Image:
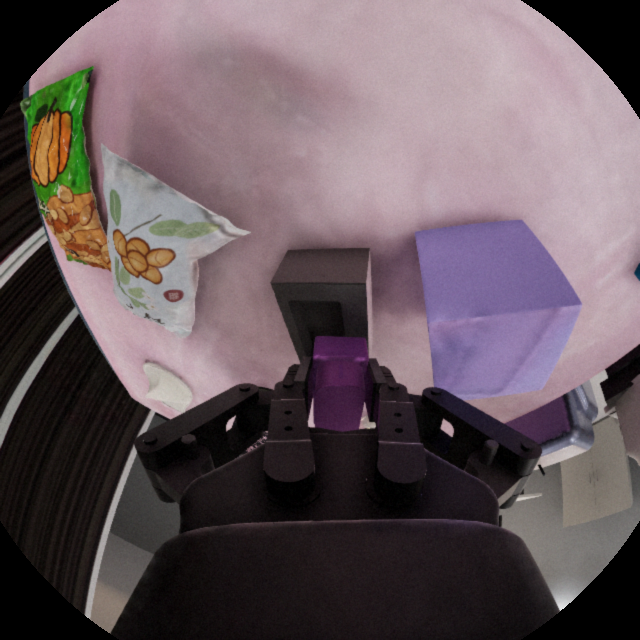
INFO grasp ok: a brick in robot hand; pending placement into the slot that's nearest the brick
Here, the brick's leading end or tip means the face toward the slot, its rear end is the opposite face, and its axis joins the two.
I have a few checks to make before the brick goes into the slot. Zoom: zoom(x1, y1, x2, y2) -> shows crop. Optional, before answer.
zoom(200, 270, 420, 490)
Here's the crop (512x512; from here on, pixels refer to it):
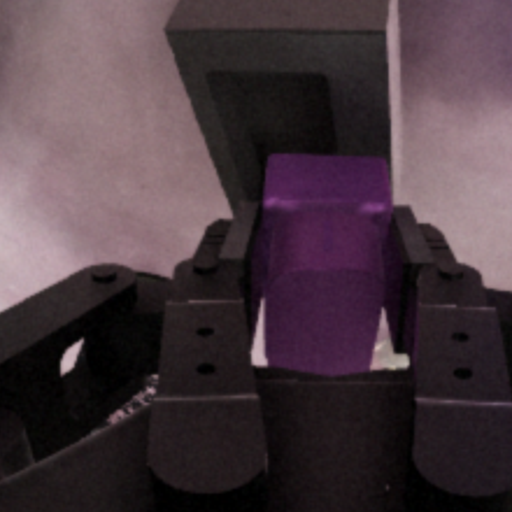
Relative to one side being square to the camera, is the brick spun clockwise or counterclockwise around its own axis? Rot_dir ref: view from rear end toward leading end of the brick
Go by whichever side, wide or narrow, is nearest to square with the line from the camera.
clockwise
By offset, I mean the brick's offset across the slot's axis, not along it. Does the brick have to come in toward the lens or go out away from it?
in
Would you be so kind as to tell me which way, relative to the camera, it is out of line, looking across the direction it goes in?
Away from the camera
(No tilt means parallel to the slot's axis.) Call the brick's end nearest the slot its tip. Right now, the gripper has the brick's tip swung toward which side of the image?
Left
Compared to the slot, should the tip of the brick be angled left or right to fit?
Right.
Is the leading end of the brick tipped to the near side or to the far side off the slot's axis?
far side
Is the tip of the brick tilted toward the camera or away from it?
away
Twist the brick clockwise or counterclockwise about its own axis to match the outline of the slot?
counterclockwise
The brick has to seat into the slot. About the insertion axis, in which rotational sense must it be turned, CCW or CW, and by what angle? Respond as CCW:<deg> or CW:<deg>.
CCW:8
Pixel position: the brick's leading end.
(321, 246)
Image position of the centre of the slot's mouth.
(283, 155)
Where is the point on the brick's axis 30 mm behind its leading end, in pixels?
(320, 329)
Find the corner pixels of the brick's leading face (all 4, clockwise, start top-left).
(267, 152), (387, 156), (362, 318), (267, 315)
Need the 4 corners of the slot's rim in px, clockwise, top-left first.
(203, 70), (327, 73), (347, 222), (252, 215)
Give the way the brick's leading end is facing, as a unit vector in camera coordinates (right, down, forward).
[0.05, -0.52, 0.85]
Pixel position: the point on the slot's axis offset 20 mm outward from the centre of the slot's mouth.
(268, 215)
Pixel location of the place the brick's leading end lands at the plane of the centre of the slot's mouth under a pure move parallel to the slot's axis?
(330, 195)
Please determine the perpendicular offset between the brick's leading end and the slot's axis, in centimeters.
2.1 cm
